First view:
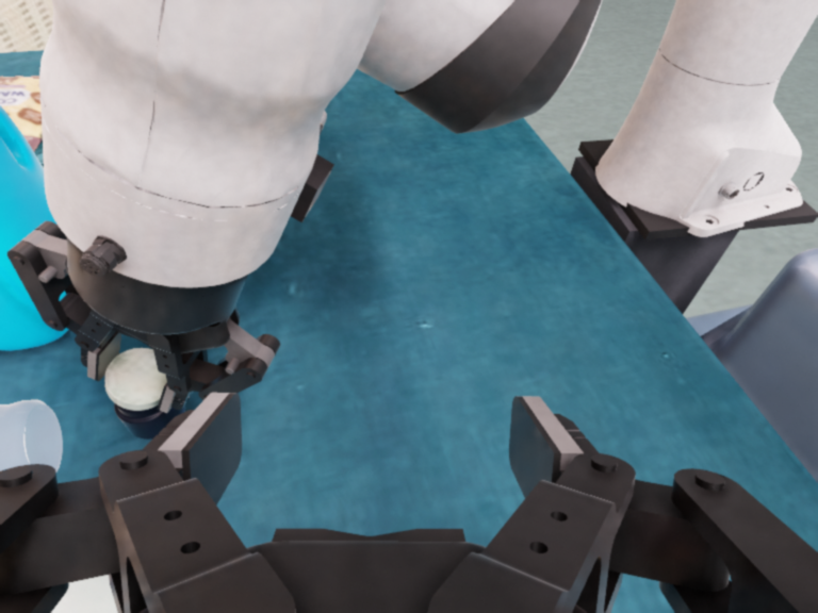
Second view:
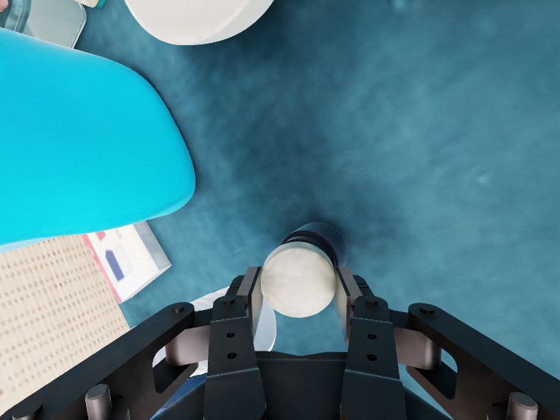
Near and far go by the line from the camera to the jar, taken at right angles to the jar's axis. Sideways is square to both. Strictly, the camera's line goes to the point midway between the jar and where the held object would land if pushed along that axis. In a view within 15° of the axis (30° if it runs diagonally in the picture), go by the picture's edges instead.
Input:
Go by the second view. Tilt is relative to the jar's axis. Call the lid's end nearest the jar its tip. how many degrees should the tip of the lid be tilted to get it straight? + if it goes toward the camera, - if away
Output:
+16.4°

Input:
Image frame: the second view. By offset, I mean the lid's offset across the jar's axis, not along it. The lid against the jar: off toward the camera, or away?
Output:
toward the camera

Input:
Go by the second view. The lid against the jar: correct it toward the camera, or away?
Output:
away

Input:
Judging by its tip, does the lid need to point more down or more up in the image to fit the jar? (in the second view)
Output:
down

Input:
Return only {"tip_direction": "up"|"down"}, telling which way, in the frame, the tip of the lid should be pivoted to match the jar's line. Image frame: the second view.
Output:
{"tip_direction": "down"}

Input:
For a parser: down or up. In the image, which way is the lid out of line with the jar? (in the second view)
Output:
down

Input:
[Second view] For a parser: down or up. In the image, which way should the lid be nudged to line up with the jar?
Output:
up
